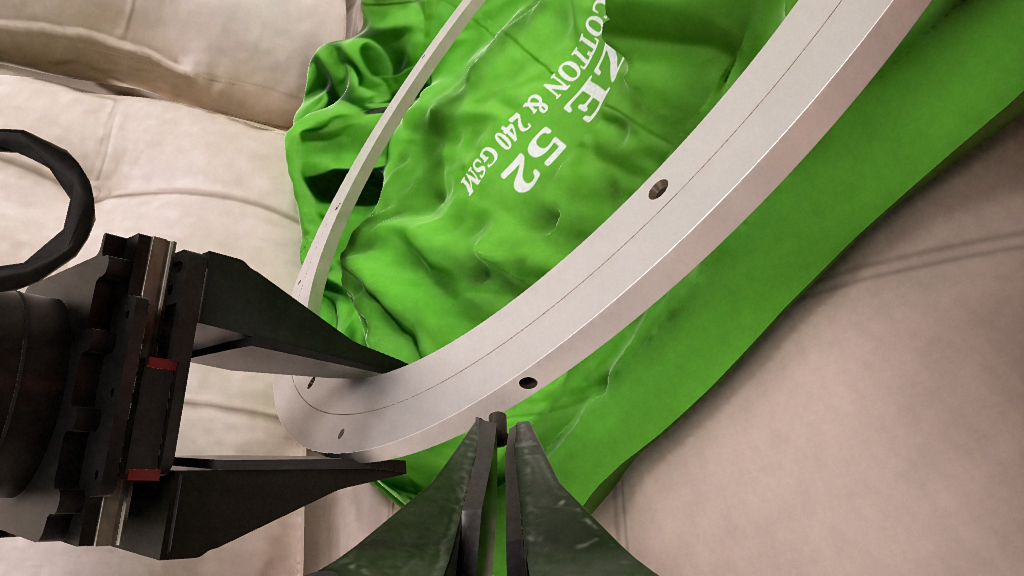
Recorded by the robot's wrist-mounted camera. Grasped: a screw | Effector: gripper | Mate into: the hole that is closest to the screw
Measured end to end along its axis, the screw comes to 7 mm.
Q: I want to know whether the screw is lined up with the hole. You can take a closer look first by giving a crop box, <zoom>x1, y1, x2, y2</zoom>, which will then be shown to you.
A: <zoom>440, 330, 550, 440</zoom>
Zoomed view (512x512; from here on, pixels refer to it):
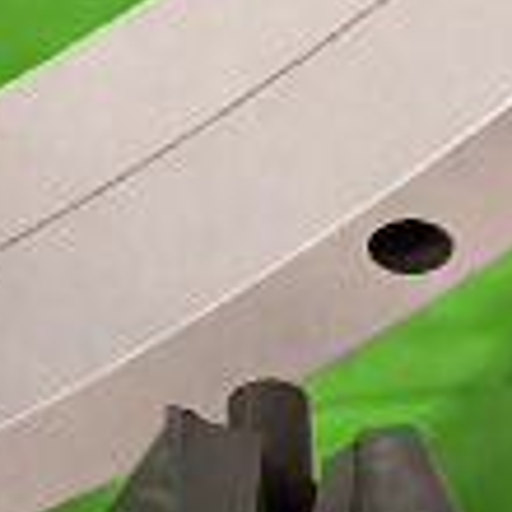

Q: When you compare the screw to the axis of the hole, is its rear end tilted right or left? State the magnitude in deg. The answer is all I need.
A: right, 4°

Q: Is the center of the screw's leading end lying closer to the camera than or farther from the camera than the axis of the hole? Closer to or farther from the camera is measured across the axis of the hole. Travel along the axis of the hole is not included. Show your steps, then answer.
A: Leading end at (268, 405), hole at (410, 247)
Gap along the axis ≈ 9.1 mm
Pushed straight in, it lands at (274, 260)
Its miss has a component of 17.2 px farther from the camera
Scale that way ≈ 12.42 px/mm
Offset = 17.2 / 12.42 = 1.4 mm
Answer: farther

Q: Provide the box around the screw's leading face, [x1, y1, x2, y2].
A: [226, 379, 310, 430]

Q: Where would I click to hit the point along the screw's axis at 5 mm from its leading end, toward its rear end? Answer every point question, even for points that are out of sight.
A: (270, 488)

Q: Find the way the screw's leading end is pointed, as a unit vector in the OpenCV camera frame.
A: [-0.04, -0.66, 0.75]

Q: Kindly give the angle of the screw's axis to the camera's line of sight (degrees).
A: 53°

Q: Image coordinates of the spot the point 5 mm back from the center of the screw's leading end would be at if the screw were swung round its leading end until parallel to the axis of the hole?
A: (264, 489)
